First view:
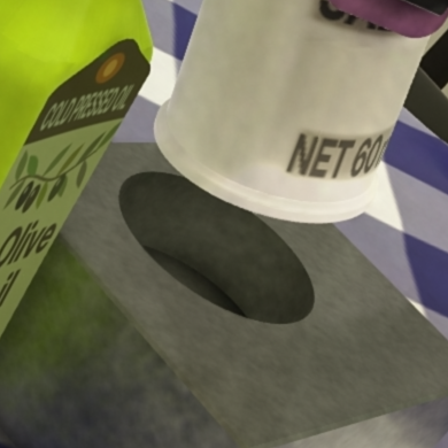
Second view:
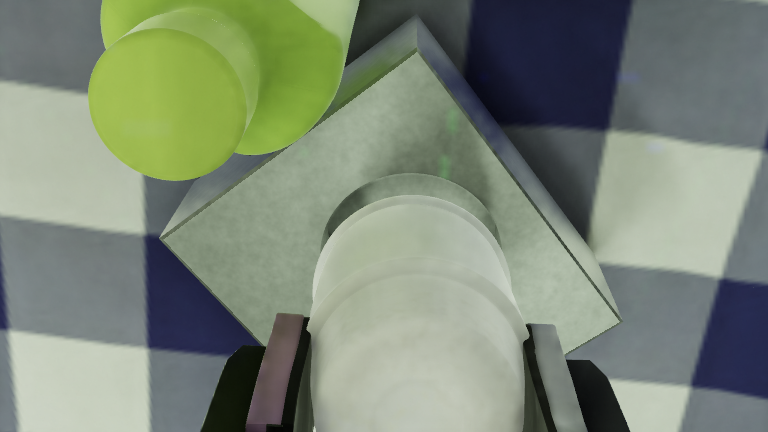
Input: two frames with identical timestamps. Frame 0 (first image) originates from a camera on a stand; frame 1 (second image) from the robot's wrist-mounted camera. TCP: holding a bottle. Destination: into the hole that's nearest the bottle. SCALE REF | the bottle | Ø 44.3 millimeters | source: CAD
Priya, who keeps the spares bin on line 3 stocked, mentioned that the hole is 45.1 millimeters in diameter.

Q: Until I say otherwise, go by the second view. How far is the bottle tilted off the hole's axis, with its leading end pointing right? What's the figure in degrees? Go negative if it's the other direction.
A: -1
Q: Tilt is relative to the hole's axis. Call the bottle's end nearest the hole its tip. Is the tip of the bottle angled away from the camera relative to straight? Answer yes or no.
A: yes
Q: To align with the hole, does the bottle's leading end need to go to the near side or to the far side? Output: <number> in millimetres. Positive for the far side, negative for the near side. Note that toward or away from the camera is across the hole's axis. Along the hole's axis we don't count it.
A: 2
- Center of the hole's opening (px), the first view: (218, 245)
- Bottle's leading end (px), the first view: (264, 158)
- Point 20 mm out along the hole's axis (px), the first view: (272, 167)
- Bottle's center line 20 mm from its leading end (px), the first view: (298, 65)
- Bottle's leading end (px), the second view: (411, 291)
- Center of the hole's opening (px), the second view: (410, 257)
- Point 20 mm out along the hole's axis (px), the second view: (410, 298)
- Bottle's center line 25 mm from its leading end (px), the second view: (413, 326)
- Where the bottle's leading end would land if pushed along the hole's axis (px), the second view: (411, 249)
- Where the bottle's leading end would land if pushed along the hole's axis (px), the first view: (209, 240)
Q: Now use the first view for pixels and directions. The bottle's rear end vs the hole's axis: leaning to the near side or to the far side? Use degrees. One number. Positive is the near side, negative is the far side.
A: 5
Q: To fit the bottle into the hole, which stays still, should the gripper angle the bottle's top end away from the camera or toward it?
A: Angle the top end 5 degrees away from the camera.
